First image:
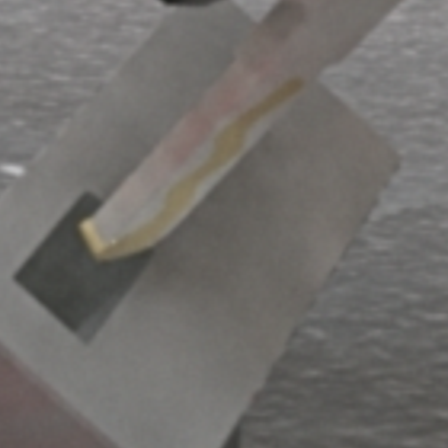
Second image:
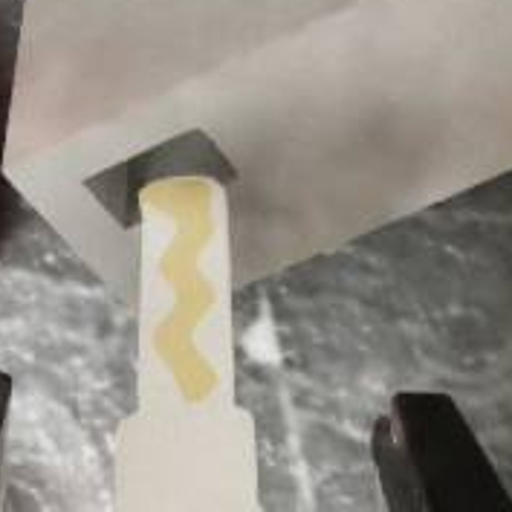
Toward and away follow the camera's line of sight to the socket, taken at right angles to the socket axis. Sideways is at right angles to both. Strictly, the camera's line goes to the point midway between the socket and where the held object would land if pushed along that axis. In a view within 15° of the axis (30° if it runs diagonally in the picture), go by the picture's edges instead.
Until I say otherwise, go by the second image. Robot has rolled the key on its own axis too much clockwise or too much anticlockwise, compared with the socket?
clockwise
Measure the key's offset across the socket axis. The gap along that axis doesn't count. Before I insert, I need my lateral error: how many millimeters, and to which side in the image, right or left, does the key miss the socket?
2 mm, right
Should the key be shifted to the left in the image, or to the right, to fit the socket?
It should be shifted to the left.
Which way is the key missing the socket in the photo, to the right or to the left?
It's missing it to the right.
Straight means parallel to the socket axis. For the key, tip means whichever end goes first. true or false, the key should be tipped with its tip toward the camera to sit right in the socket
true
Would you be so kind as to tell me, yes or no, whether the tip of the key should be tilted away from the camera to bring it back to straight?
No
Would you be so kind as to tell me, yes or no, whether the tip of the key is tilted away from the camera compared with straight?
Yes
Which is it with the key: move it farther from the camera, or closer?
Move it farther from the camera, 1 mm.
